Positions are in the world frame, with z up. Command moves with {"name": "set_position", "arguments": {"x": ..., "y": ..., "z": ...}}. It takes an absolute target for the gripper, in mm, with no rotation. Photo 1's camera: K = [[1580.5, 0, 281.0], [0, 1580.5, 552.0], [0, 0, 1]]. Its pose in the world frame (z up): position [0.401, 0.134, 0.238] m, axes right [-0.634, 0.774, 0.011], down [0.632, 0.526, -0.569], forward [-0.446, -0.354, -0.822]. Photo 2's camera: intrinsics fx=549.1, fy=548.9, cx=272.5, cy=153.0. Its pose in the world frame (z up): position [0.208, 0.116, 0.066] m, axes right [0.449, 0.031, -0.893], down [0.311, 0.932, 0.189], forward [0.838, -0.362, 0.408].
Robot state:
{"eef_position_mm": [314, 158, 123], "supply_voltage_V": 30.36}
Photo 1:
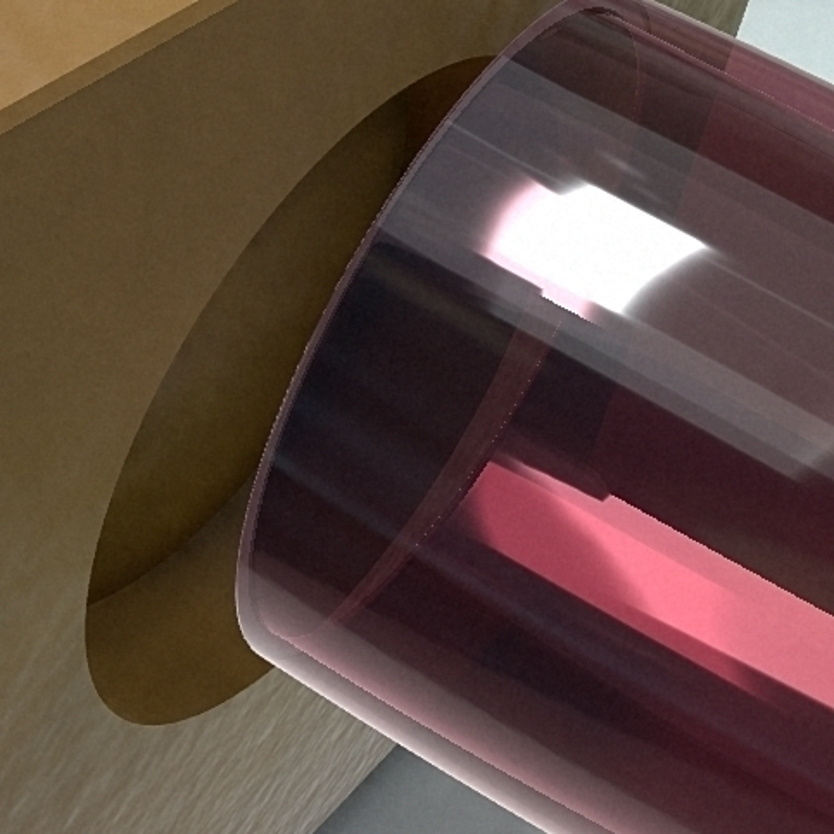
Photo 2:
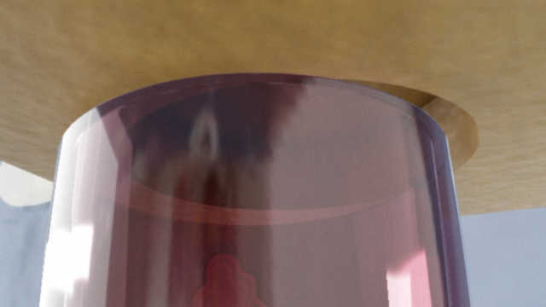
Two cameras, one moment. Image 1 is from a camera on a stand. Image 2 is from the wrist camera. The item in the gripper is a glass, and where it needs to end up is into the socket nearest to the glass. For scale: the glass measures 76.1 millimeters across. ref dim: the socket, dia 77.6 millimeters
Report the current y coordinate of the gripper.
158

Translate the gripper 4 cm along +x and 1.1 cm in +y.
{"name": "set_position", "arguments": {"x": 354, "y": 169, "z": 123}}
